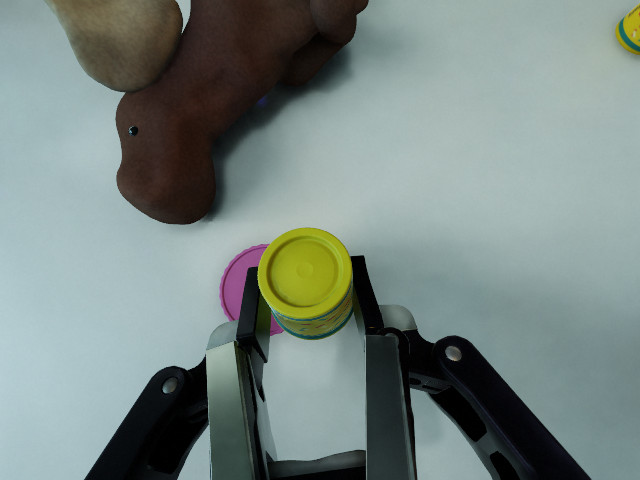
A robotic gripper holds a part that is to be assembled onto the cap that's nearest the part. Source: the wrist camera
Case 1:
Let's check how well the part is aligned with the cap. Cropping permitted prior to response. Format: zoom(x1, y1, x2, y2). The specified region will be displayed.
zoom(170, 140, 440, 410)
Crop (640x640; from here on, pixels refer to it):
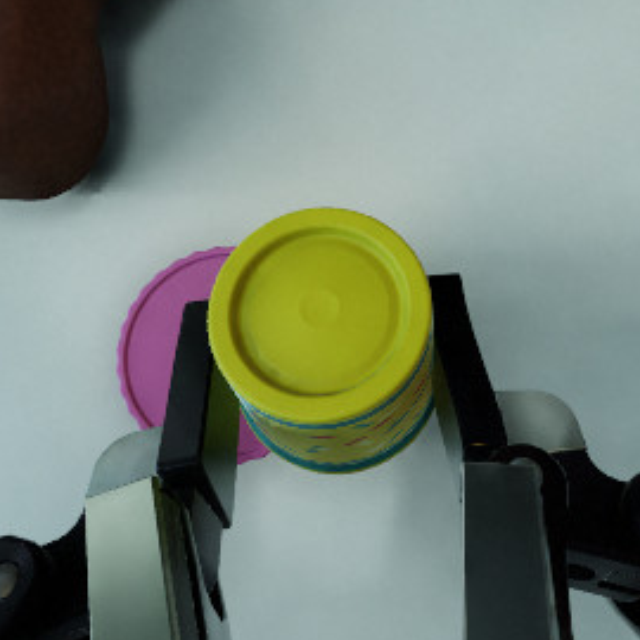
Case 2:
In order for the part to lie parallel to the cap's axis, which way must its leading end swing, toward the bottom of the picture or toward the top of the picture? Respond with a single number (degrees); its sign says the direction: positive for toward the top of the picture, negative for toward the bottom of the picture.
14
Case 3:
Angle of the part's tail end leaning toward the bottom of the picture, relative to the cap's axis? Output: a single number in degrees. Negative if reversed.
-14
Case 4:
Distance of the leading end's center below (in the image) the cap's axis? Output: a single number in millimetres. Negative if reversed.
3
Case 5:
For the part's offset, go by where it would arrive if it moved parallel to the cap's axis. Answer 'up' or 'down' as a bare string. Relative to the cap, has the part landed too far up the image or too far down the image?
down
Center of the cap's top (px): (228, 352)
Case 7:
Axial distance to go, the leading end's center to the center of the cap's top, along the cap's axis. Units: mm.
Unclear when looking along the axis: probably 0 to 14 mm. A side view would help.
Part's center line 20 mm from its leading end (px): (332, 346)
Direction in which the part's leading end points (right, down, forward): [0.05, 0.40, 0.91]
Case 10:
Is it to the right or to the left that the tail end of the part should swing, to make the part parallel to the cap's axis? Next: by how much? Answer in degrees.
Right, 7°
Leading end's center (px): (340, 367)
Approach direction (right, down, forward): [-0.07, 0.17, 0.98]
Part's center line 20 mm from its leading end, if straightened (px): (344, 370)
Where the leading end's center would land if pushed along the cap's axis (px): (338, 366)
